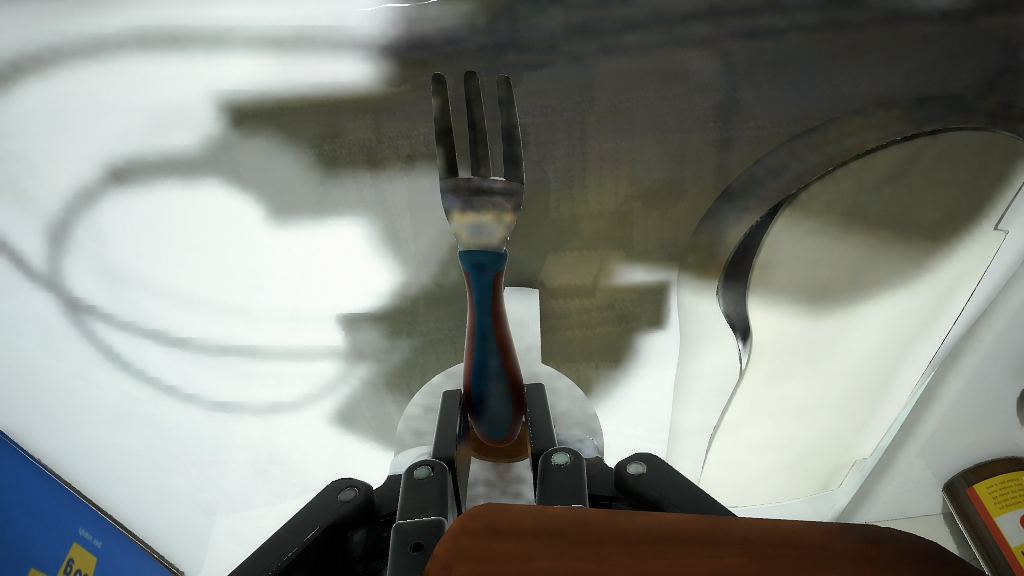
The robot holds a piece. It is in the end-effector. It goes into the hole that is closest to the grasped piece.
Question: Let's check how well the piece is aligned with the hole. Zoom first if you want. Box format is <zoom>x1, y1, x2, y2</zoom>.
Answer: <zoom>370, 310, 610, 550</zoom>
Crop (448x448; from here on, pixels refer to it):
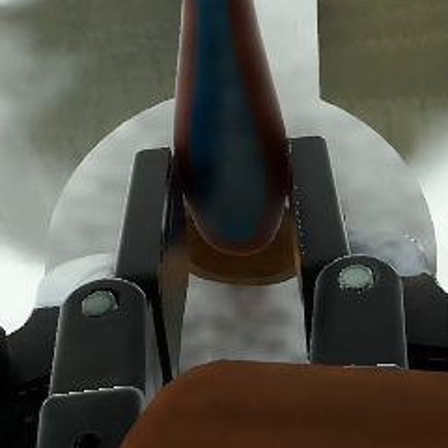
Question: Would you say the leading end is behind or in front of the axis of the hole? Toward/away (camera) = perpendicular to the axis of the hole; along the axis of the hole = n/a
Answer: In front
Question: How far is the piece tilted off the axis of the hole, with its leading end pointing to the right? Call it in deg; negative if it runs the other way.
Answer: 0
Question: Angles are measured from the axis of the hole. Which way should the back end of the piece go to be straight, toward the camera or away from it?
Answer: Toward the camera, by 3°.
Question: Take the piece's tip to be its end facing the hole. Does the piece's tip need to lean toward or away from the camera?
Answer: It needs to lean away from the camera.
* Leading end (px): (238, 247)
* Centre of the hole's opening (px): (240, 240)
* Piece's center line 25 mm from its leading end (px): (232, 166)
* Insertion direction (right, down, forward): [0.01, 0.69, 0.72]
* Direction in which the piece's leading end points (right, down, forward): [0.02, 0.73, 0.69]
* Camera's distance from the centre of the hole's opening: 23.4 cm
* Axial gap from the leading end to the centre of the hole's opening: 3 mm
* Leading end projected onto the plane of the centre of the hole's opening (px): (238, 255)
